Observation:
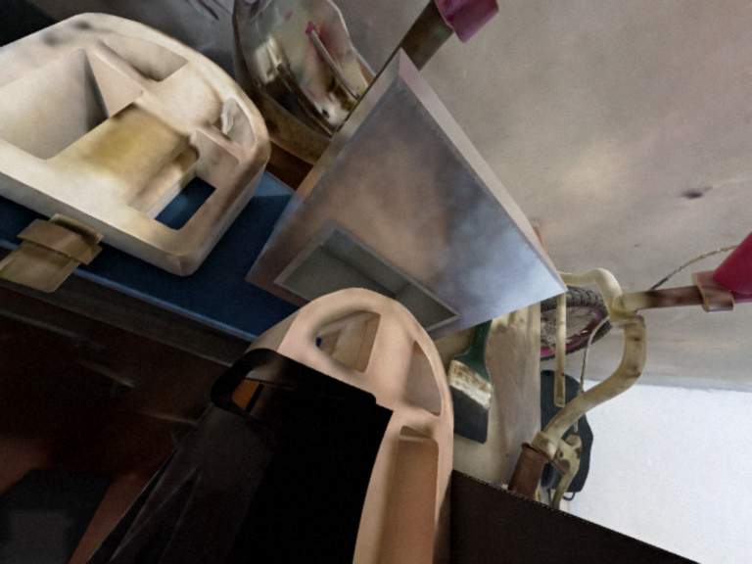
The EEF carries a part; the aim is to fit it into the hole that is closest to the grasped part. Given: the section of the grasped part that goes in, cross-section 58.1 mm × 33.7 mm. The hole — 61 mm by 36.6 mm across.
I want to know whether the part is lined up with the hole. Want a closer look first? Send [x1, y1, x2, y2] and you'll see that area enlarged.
[180, 130, 480, 430]
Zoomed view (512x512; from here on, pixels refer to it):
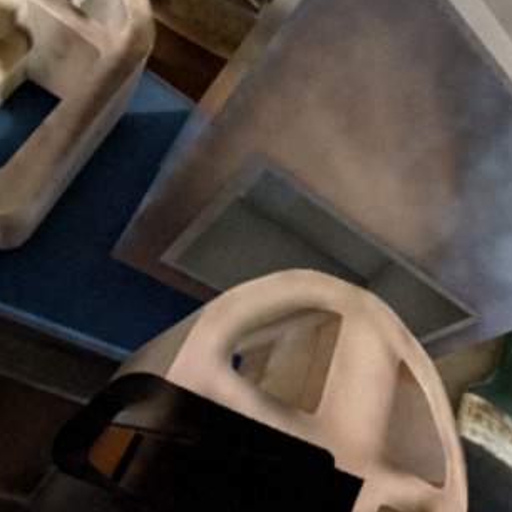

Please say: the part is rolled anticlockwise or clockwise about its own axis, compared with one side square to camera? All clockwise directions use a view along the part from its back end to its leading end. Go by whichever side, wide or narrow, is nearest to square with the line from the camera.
clockwise

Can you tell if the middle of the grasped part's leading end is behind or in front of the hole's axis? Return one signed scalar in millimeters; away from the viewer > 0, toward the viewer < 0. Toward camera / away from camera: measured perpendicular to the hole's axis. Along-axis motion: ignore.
-1

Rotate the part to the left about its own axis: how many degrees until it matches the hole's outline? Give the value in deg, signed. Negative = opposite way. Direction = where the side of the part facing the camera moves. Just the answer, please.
0

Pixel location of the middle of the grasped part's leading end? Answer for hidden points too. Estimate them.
[324, 322]

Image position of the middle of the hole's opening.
[328, 290]

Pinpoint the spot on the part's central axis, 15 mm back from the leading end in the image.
[304, 387]

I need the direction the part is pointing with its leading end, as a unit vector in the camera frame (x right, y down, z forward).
[0.24, -0.73, 0.64]

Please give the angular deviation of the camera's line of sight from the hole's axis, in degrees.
54°

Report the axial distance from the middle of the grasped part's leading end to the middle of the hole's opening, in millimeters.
9 mm

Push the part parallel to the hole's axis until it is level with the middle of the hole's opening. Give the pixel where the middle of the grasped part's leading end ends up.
[328, 288]
